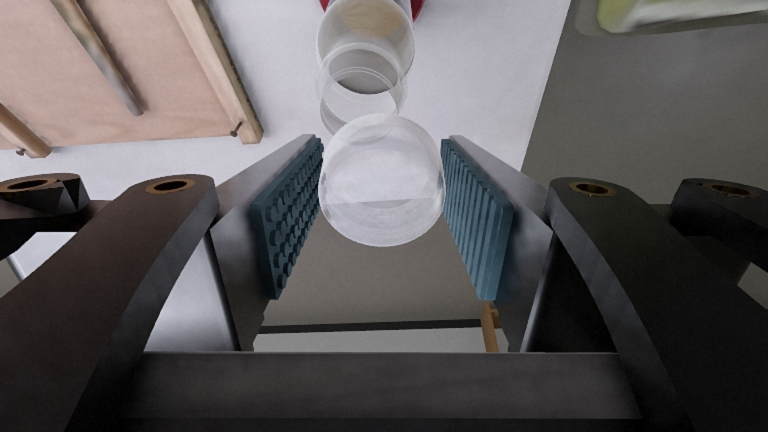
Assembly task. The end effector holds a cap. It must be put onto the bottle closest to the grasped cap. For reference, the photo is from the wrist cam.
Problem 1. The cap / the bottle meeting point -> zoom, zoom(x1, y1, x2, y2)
zoom(280, 40, 510, 270)
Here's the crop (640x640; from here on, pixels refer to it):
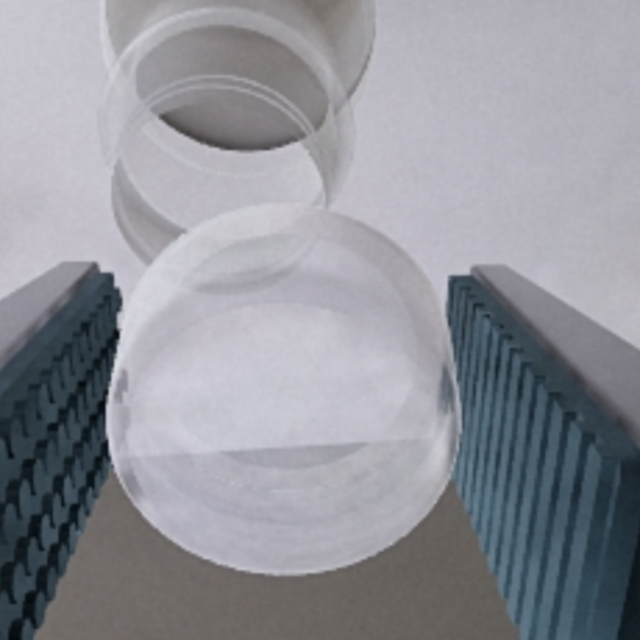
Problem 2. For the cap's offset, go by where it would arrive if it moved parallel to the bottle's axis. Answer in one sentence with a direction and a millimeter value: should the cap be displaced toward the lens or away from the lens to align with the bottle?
It should be displaced 2.5 mm toward the lens.
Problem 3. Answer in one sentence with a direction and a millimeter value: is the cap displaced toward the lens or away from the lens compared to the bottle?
It is displaced 2.5 mm away from the lens.
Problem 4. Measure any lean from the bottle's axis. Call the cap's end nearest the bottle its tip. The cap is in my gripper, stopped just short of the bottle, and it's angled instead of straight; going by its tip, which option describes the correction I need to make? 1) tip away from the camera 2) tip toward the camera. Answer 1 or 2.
2
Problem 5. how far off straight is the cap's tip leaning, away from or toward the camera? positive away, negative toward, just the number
+13.5°
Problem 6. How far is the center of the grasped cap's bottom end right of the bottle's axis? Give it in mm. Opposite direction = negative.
10.8
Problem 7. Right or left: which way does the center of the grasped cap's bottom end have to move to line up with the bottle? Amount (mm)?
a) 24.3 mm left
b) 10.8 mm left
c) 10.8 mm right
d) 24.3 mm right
b
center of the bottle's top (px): (220, 197)
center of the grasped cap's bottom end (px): (285, 362)
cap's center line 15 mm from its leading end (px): (283, 423)
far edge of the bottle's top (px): (217, 288)
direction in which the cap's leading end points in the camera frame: [0.01, -0.59, 0.80]
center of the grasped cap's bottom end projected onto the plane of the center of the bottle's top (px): (289, 218)
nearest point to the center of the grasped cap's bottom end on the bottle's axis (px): (203, 341)
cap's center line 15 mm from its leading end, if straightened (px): (283, 447)
